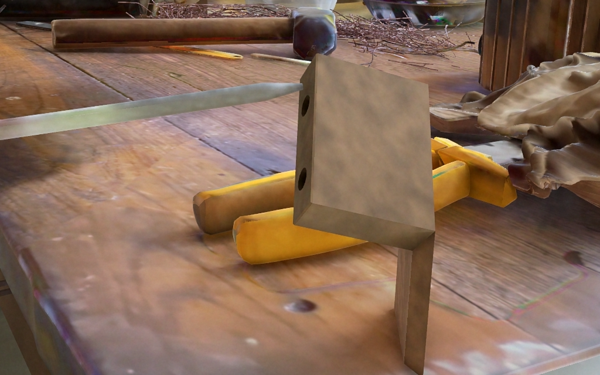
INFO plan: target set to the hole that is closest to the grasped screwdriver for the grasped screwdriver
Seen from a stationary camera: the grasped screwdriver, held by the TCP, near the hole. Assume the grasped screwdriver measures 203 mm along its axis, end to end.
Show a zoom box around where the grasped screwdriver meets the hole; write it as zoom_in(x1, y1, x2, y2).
zoom_in(230, 40, 340, 150)
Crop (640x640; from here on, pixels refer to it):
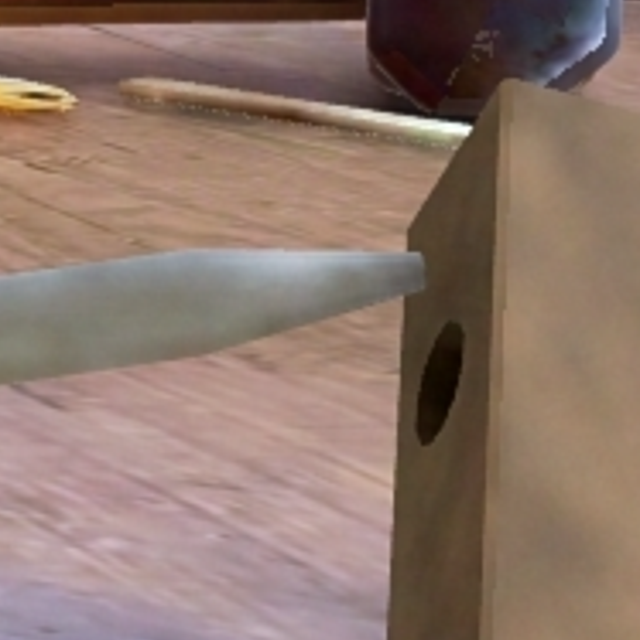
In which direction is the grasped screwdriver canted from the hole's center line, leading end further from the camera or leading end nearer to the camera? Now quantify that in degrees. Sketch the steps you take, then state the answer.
If it were straight, the grasped screwdriver would be seen about 75° from end-on
It's seen about 76° from end-on
Its rear end leans 76 - 75 = 1° further from the camera, so its leading end points nearer to the camera
Answer: 1 deg nearer
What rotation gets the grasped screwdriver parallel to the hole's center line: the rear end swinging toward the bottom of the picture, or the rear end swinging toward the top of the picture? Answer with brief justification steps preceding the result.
Leading end at [421, 271]
10 mm back along its center line: [231, 297]
If it were straight, that would be at [237, 222]
The difference has a component of 74.0 px toward the bottom of the picture
At about 19.78 px/mm, that's 74.0 / 19.78 = 3.7 mm
Its rear end leans asin(3.7 / 10) = 22° that way, so its leading end points toward the top of the picture
Answer: Up
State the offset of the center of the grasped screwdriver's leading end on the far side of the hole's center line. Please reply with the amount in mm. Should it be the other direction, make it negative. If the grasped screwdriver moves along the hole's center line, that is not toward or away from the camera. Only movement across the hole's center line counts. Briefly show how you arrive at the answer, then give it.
Leading end at [421, 271], hole at [439, 382]
Gap along the axis ≈ 2.5 mm
Pushed straight in, it lands at [466, 283]
Its miss has a component of 1.1 px nearer to the camera
Scale that way ≈ 5.33 px/mm
Offset = 1.1 / 5.33 = 0.2 mm
Answer: -0.2
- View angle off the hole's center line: 74 deg
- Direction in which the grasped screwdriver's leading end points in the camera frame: [0.96, -0.16, 0.22]
